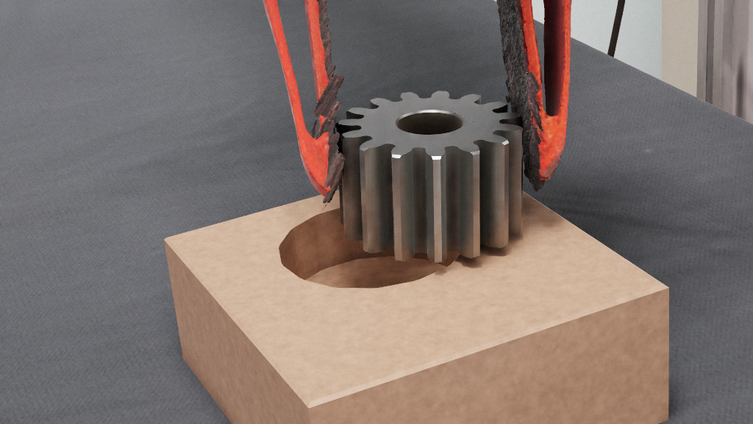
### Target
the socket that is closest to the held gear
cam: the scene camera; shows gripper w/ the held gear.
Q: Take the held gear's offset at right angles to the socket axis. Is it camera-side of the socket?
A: No.
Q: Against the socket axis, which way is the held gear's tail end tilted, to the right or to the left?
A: Right
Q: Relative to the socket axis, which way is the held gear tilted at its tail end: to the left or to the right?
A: Right
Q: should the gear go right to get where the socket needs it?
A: no
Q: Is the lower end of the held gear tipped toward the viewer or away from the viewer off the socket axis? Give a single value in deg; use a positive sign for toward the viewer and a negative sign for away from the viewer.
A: 1.2
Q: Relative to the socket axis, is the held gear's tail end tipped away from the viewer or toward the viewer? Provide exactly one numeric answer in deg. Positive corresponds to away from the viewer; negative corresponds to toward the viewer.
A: 1.2
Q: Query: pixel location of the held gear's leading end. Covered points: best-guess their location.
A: (431, 223)
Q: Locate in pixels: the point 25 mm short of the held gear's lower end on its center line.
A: (429, 123)
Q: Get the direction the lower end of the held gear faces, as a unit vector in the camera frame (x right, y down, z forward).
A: [0.03, 0.91, 0.41]
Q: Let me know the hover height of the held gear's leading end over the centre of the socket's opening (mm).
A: 2.9 mm
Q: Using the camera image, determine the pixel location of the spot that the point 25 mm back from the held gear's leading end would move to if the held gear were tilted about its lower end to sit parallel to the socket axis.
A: (424, 124)
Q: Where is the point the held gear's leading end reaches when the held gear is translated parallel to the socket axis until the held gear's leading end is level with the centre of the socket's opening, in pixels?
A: (432, 234)
